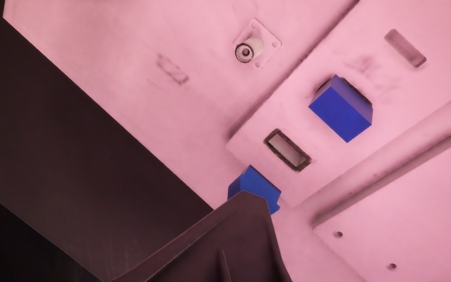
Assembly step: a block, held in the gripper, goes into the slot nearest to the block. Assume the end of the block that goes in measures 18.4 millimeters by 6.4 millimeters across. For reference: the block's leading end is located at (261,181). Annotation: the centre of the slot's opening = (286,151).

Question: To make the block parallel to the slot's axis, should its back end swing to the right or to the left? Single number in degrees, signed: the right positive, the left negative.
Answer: -1
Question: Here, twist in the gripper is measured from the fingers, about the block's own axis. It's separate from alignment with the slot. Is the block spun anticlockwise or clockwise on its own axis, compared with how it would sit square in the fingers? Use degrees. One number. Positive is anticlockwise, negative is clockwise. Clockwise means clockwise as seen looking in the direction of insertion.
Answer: 0
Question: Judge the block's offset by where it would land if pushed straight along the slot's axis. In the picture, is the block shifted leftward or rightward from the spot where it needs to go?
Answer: It's shifted leftward.
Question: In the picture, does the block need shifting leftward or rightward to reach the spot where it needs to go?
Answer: It needs shifting rightward.
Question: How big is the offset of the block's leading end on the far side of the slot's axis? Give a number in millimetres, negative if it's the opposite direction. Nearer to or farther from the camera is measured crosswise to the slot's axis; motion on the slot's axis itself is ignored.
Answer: 6.5
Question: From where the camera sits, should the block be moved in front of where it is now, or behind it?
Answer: in front
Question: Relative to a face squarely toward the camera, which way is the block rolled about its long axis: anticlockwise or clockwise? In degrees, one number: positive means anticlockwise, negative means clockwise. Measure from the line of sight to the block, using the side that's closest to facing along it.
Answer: -17
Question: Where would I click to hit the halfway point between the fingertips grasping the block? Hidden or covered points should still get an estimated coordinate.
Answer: (244,202)
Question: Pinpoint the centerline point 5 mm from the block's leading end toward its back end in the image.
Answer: (258,188)
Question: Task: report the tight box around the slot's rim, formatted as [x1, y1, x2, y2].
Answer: [267, 133, 306, 168]
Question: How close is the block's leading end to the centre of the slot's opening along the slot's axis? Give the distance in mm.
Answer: 22.1 mm
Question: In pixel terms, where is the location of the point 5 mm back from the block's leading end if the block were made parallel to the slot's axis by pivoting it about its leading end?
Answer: (258,188)
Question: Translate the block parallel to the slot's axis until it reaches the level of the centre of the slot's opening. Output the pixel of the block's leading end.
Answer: (275,157)
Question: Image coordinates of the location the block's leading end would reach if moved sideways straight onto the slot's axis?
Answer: (274,175)
